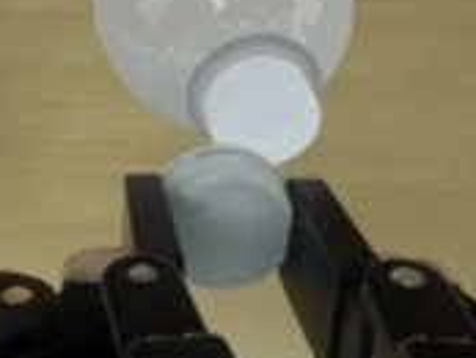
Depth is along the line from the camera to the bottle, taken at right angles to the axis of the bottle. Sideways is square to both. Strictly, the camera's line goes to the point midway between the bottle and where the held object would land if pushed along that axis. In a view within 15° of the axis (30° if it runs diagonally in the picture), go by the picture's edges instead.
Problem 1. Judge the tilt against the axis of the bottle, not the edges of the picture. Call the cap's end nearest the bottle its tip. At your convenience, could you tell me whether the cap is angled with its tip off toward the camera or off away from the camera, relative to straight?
Away
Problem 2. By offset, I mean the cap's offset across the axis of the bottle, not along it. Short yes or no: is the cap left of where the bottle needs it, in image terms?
Yes
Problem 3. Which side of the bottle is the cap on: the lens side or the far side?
the far side
